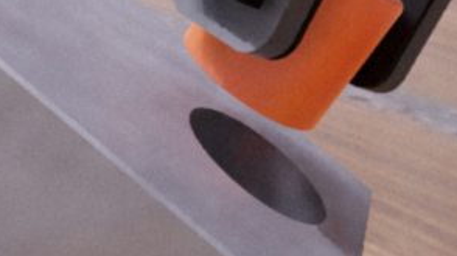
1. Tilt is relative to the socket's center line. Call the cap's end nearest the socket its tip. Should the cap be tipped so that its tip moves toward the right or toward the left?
Its tip should move toward the left.

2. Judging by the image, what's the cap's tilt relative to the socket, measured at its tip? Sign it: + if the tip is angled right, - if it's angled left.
2°

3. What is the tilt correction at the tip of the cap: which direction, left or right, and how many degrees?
Left, 2°

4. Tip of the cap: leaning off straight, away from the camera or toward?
Away

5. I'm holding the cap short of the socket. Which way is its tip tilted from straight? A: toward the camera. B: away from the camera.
B

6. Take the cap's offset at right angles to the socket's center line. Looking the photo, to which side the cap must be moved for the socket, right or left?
Right

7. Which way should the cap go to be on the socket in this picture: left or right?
right

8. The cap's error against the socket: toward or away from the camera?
Away

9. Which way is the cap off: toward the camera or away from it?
Away from the camera, 6.3 mm.
